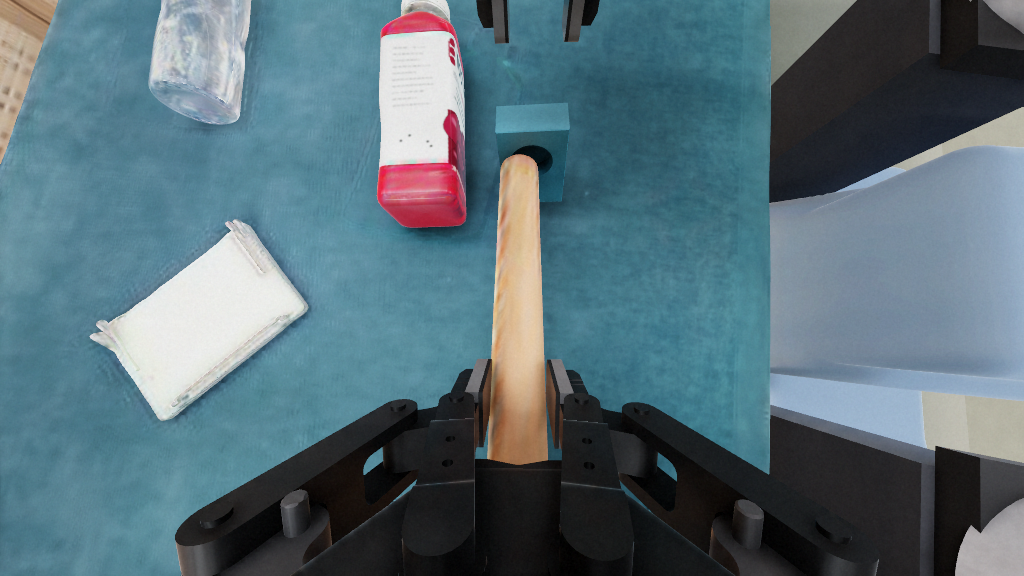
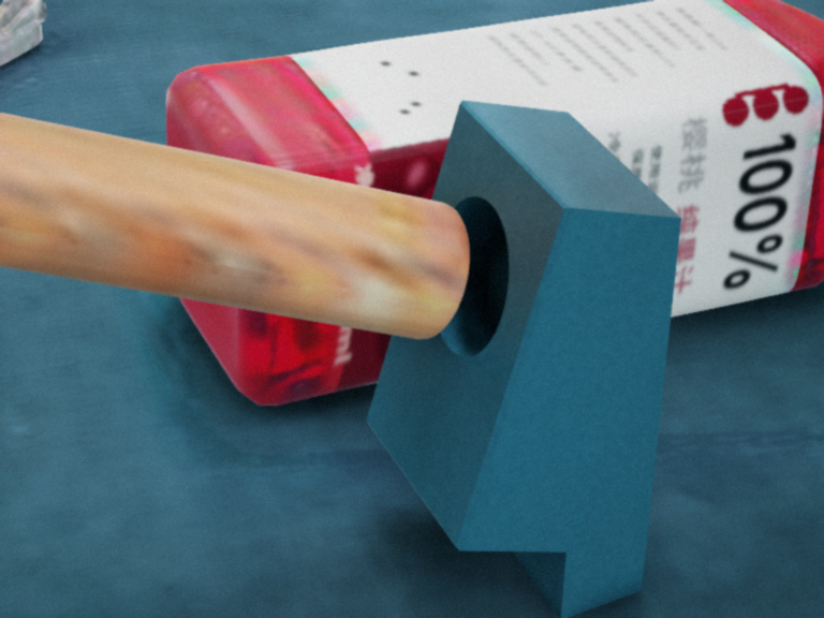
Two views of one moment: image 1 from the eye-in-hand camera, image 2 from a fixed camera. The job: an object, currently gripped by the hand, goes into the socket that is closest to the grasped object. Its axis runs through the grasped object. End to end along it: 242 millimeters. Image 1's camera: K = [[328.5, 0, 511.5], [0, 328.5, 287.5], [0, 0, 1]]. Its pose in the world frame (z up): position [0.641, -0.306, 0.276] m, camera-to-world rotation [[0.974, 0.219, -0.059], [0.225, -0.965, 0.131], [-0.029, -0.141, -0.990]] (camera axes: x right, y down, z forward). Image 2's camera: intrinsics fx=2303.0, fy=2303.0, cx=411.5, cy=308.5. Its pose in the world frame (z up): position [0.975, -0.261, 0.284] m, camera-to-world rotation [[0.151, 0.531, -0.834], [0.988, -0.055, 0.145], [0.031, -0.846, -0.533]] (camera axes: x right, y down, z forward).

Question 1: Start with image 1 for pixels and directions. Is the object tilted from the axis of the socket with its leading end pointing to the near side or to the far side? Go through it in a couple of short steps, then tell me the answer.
If it were straight, the object would be seen about 47° from end-on
It's seen about 40° from end-on
Its rear end leans 47 - 40 = 7° to the near side, so its leading end points to the far side
Answer: far side

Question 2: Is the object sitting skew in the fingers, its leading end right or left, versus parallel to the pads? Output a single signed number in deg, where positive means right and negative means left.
0

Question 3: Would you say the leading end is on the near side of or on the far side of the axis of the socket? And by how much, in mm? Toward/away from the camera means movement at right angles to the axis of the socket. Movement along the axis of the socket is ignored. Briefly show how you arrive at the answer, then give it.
Image 1: leading end at [519, 169], socket at [531, 162]
Image 2: leading end at [435, 272], socket at [468, 277]
Let g be the gap along the axis, d the offset away from image 1's camera, and s the offset to the right in image 1
s ≈ -8.3 mm
In image 1 it looks 4.0 mm out along the axis: 0.72 g + 0.7 d + 0.02 s = 4.0
In image 2 it looks -0.4 mm across the axis (down is positive): 0.89 d + 0.45 s = -0.4
Solving: g = 2.1 mm, d = 3.7 mm
Answer: 3.7 mm to the far side

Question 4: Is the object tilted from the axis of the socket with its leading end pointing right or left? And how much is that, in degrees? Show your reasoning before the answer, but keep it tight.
Leading end at [519, 169]
50 mm back along its center line: [519, 224]
If it were straight, that would be at [519, 229]
The difference has a component of 0.1 px right
At about 1.59 px/mm, that's 0.1 / 1.59 = 0.1 mm
Its rear end leans asin(0.1 / 50) = 0° that way
Answer: 0°

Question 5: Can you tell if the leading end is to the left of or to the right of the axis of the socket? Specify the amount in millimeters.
8.3 mm left
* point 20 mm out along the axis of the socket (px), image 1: [531, 185]
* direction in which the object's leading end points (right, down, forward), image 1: [0.01, -0.87, 0.50]
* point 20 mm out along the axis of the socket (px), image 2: [370, 270]
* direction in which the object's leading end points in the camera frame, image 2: [0.85, 0.15, 0.50]
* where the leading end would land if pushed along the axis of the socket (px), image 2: [445, 273]
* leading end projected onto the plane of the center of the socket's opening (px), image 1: [519, 166]

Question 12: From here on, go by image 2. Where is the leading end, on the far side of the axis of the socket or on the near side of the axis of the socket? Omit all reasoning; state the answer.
far side

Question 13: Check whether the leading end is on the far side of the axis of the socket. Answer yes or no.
yes
